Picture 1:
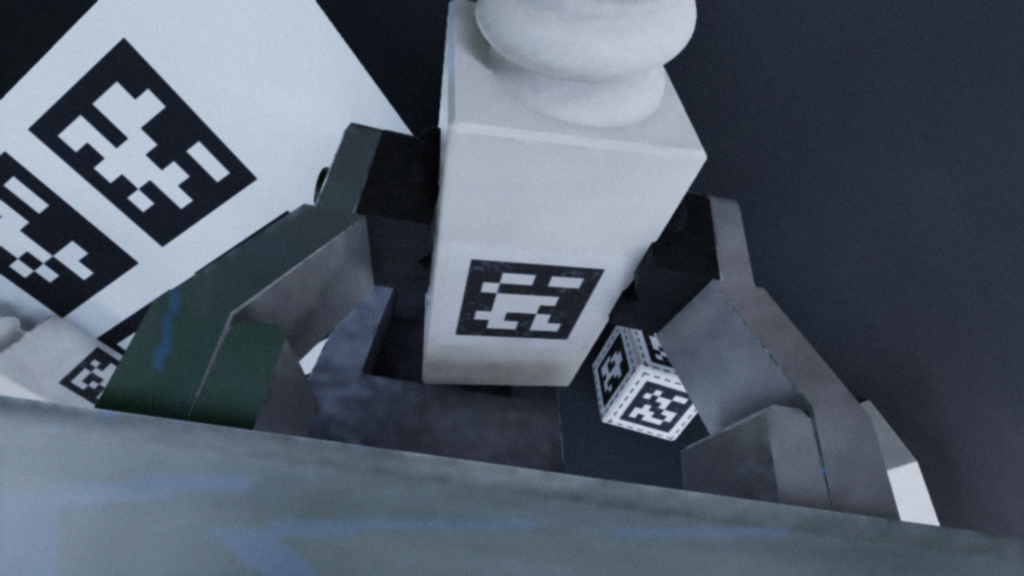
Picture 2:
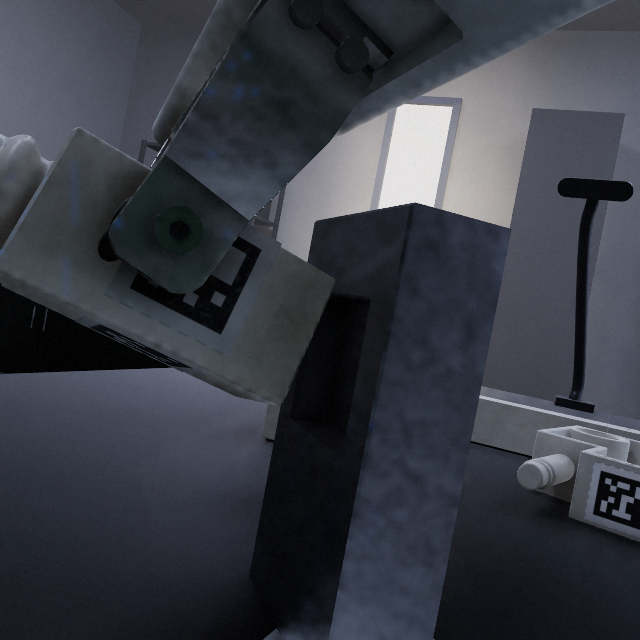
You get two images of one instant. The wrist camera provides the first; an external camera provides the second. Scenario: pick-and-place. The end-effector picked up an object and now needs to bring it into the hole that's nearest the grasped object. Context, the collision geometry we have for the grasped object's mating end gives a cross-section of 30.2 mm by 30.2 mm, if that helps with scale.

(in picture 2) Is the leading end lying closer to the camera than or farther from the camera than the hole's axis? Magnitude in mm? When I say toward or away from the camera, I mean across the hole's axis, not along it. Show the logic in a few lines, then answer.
Picture 2: leading end at (284, 342), hole at (325, 364)
Picture 1: leading end at (493, 323), hole at (450, 335)
Let g be the gap along the axis, d the offset away from picture 2's camera, and s the offset downward in picture 2
s ≈ -3.5 mm
In picture 2 it looks 10.2 mm out along the axis: 0.92 g + 0.4 d + 0.01 s = 10.2
In picture 1 it looks 8.8 mm across the axis (right is positive): 1.0 d - 0.08 s = 8.8
Solving: g = 7.4 mm, d = 8.5 mm
Answer: Farther, 8.5 mm
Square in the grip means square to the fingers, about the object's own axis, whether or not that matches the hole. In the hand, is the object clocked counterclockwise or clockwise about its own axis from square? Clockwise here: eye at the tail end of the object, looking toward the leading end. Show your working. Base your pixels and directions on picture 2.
Across its leading end, its midline runs from (257, 402) to (310, 286)
Square in the fingers, that would run from (254, 400) to (313, 286)
So it's rolled about 9° counterclockwise
Answer: Counterclockwise
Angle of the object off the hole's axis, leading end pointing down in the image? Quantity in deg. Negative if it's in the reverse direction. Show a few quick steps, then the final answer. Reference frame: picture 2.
Leading end at (284, 342)
50 mm back along its center line: (79, 234)
If it were straight, that would be at (53, 306)
The difference has a component of 74.7 px up in the image
At about 4.92 px/mm, that's 74.7 / 4.92 = 15.2 mm
Its tail end leans asin(15.2 / 50) = 18° that way, so its leading end points down in the image
Answer: 18
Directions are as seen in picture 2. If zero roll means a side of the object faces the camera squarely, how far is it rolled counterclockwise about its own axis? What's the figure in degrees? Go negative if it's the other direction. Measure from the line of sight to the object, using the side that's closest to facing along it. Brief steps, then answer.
Across its leading end, its midline runs from (257, 402) to (310, 286)
Square to the camera, that would run from (254, 400) to (314, 286)
So it's rolled about 11° counterclockwise
Answer: 11
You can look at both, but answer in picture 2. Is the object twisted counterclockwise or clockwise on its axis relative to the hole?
Counterclockwise
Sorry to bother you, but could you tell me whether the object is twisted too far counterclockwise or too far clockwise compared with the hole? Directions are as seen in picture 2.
Counterclockwise
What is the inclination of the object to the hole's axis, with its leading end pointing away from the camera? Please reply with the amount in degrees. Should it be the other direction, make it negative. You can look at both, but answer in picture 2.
2
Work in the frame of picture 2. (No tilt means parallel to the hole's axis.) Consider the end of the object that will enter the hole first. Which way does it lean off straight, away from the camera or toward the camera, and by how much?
Away from the camera, 2°
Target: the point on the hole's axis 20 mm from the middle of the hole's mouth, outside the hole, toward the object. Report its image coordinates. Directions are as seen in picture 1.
(463, 262)
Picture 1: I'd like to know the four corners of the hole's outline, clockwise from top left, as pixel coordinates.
(394, 283), (520, 305), (519, 398), (360, 373)
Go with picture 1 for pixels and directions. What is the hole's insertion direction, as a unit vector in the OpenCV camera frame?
[-0.20, 0.81, 0.55]
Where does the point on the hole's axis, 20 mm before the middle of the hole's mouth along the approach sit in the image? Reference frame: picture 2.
(240, 351)
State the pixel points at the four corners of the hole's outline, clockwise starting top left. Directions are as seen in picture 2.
(313, 290), (371, 296), (341, 457), (289, 418)
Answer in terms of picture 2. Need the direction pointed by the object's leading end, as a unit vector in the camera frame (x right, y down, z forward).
[0.81, 0.45, 0.36]
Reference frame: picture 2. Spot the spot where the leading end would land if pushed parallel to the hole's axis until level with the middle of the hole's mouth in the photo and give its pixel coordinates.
(314, 347)
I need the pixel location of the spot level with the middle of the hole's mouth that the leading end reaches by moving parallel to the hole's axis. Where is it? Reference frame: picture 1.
(487, 349)
